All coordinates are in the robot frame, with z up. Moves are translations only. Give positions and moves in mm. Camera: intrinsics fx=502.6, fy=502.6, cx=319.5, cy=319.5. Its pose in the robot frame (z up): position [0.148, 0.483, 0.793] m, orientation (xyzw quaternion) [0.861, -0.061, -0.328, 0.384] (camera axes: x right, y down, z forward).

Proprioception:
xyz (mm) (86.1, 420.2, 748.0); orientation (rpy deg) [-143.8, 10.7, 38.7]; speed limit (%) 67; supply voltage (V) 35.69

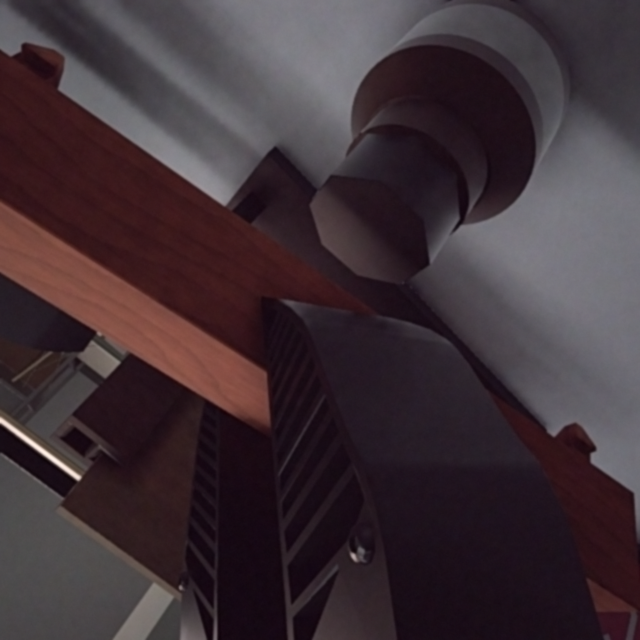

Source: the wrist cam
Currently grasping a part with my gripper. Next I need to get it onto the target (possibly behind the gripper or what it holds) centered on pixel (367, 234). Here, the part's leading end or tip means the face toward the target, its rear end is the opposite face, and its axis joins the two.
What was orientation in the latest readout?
[-143.8, 10.7, 38.7]
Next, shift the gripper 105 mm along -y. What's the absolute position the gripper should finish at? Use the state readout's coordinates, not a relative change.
(86.1, 315.2, 748.0)
